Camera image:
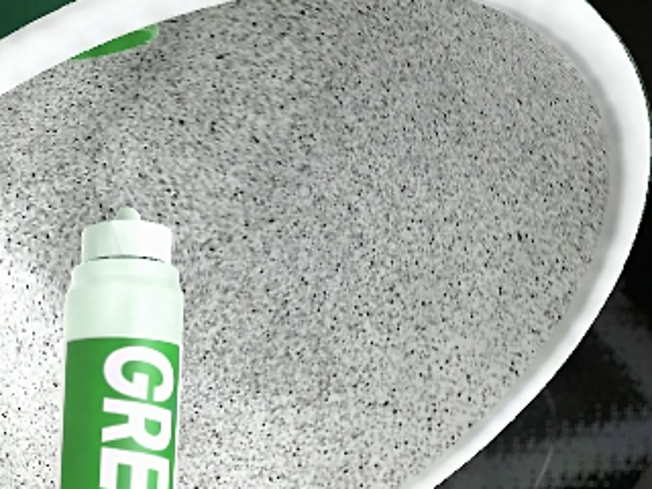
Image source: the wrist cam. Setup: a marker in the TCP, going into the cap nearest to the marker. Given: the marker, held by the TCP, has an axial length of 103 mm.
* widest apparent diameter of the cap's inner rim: 100 px
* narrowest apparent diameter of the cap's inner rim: 20 px
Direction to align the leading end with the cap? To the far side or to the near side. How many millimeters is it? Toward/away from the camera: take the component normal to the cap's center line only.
0.0 mm
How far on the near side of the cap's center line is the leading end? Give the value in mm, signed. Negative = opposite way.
0.0
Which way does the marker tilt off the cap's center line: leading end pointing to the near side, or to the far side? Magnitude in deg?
12° to the far side
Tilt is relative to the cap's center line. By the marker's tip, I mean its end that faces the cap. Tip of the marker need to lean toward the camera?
Yes
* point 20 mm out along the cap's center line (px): (122, 186)
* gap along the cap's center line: 23.2 mm
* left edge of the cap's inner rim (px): (55, 55)
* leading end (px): (127, 207)
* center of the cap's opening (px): (104, 45)
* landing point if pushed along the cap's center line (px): (106, 44)
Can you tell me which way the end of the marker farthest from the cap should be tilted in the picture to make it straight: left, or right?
Right
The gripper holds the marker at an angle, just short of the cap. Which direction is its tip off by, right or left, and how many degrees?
Right, 10 degrees
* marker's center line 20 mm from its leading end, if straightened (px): (145, 341)
